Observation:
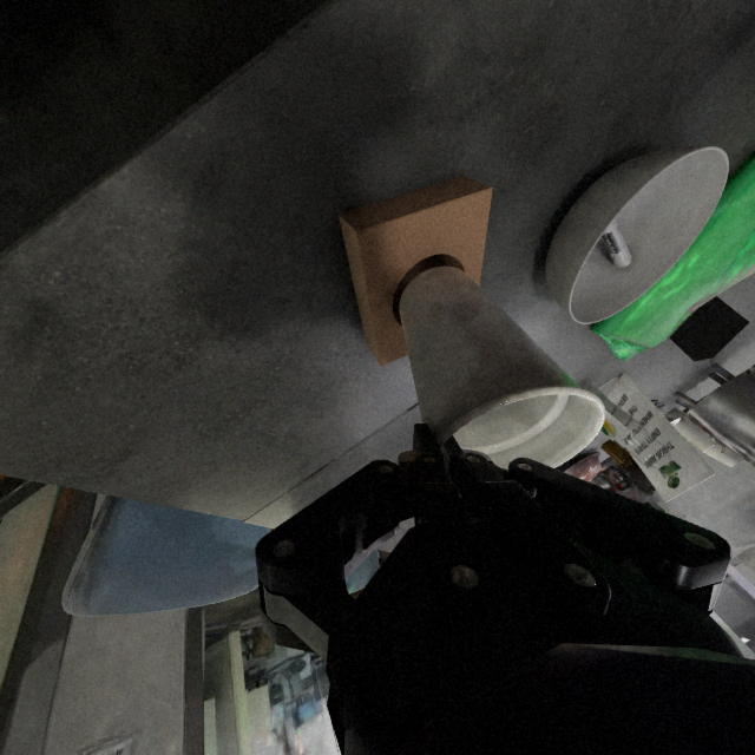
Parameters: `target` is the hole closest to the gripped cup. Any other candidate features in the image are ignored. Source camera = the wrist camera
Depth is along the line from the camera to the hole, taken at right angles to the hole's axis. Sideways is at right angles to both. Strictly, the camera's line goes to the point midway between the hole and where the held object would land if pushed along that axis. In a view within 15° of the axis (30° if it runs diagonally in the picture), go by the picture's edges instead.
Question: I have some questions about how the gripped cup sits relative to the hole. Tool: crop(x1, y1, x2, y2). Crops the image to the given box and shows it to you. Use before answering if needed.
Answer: crop(360, 170, 750, 560)
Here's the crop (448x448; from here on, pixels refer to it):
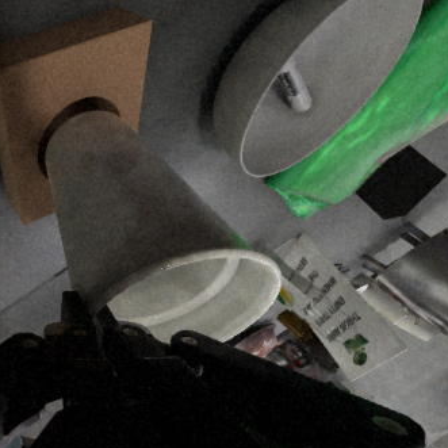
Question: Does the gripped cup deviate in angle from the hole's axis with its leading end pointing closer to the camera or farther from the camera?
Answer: Farther
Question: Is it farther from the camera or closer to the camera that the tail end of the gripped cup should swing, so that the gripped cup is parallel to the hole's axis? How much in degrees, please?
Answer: Farther, 11.5 deg
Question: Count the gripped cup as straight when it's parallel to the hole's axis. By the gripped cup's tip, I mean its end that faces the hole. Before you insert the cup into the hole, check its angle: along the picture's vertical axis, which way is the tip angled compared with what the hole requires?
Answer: Up
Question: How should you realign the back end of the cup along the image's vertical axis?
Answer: Tilt it up
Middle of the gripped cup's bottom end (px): [87, 151]
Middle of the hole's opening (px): [80, 144]
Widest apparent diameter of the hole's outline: 100 px
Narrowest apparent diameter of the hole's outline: 68 px
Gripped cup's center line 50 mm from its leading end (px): [108, 191]
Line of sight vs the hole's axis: 44.6 deg
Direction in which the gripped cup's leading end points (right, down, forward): [-0.14, -0.70, 0.70]
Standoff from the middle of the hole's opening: 10.7 mm
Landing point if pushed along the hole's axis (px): [80, 144]
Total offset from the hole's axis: 0.5 mm
